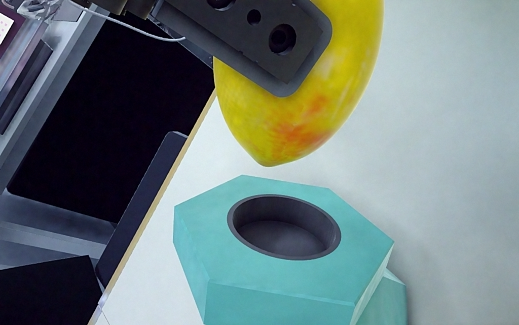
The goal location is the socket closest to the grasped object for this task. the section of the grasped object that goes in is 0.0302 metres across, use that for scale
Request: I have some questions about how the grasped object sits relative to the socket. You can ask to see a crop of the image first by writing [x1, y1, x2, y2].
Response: [140, 10, 420, 290]
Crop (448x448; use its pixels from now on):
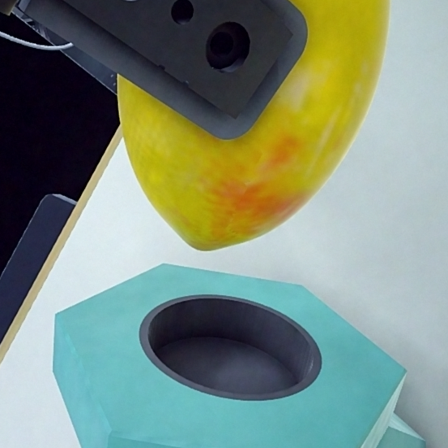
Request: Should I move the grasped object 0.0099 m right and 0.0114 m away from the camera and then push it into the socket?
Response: Not yet. That move goes the wrong way. Tilt the grasped object's back end 5.6 degrees left, pivoting on its leading end. Move the grasped object 0.0099 m right and 0.0114 m towards the camera. Then guide it straight in.
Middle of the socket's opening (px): (230, 339)
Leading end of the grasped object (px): (199, 249)
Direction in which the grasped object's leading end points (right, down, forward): [-0.23, 0.89, 0.39]
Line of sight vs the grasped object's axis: 66.8 degrees
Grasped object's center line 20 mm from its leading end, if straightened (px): (213, 162)
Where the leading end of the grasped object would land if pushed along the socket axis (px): (191, 306)
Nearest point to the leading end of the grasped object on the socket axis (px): (241, 278)
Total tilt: 5.6 degrees
